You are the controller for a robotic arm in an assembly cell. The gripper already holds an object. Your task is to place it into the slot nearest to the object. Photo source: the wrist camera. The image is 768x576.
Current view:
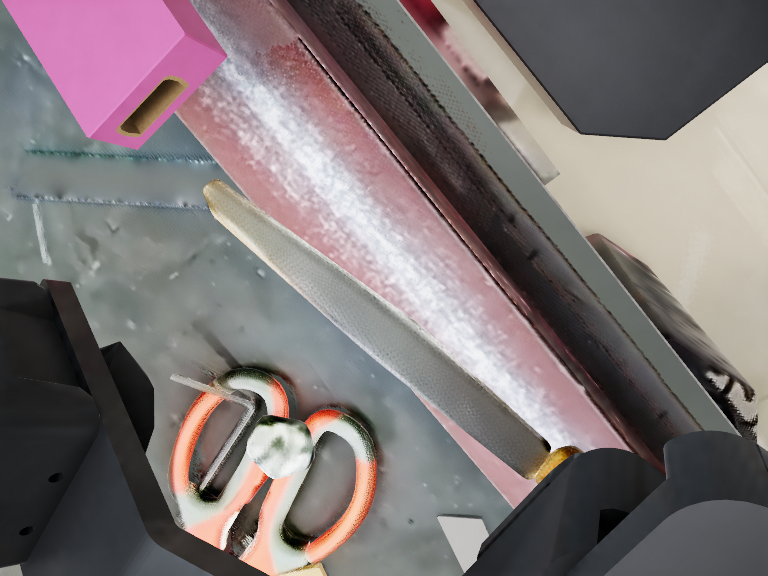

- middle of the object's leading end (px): x=204, y=185
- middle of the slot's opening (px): x=152, y=107
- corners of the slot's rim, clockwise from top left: x=166, y=76, x=187, y=85, x=139, y=135, x=117, y=129
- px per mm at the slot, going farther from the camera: 2.4
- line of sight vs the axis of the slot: 56°
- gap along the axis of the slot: 25.1 mm
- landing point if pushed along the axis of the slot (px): x=155, y=110
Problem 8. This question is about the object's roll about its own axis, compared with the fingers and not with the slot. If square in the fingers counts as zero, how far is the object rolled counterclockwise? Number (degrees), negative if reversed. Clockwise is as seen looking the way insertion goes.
16
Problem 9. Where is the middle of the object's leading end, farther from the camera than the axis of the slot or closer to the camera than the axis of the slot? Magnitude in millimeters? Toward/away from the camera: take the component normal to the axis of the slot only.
2.0 mm farther
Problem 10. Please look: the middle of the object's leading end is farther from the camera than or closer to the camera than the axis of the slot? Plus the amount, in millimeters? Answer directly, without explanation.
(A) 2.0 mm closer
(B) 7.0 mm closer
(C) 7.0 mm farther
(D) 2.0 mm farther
D
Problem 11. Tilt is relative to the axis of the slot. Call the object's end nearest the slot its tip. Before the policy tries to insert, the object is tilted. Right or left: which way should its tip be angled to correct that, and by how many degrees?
Right, 16 degrees
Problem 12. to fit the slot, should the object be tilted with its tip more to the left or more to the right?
right
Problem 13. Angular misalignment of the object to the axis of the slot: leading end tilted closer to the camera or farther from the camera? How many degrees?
1° farther
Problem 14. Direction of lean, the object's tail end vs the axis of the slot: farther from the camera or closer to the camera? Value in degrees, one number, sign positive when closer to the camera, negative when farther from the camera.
1
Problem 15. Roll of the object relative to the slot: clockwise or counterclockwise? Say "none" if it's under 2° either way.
counterclockwise
